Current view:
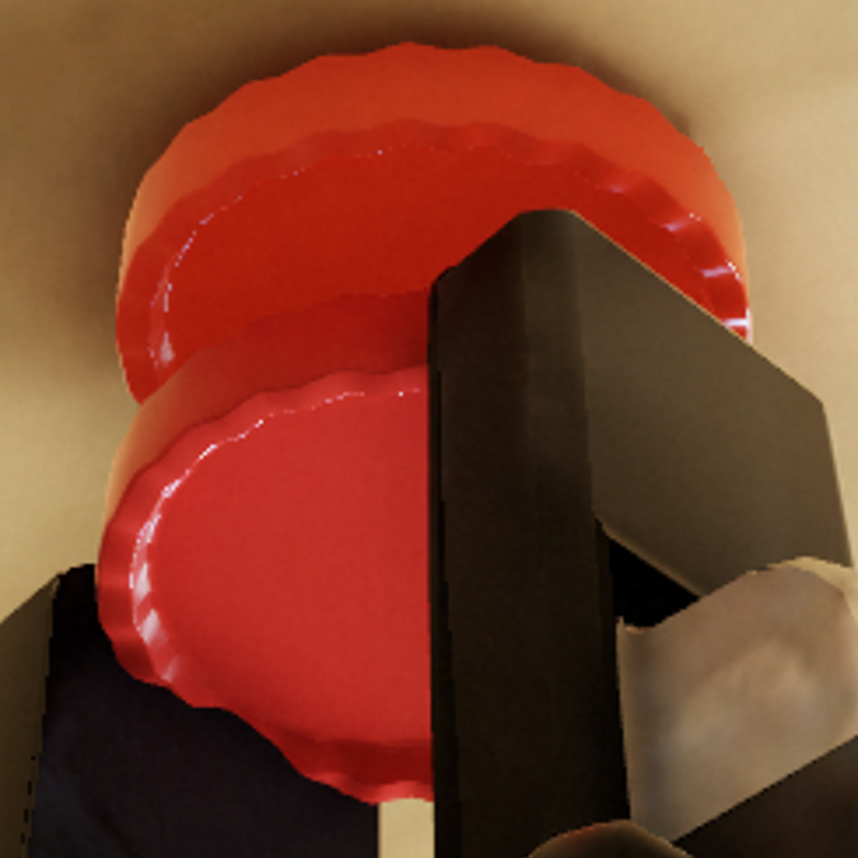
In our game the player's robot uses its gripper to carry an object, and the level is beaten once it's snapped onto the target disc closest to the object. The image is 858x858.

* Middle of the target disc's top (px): (434, 354)
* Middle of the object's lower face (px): (420, 517)
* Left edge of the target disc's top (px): (112, 349)
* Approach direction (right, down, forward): [-0.01, -0.73, 0.69]
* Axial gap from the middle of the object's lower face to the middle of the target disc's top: 0.41 cm
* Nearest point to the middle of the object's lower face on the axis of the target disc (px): (433, 417)
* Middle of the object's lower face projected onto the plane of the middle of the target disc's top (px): (422, 454)

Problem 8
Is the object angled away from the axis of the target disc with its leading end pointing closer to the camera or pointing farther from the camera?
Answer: Farther

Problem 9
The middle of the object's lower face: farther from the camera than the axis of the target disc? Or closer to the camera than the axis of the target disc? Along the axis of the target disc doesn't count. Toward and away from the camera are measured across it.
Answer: Farther

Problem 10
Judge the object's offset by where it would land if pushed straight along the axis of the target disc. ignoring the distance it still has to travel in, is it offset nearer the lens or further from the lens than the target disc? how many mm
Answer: further from the lens, 7.9 mm

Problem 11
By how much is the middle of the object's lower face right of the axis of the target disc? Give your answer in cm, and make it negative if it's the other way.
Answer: -0.05
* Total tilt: 6°
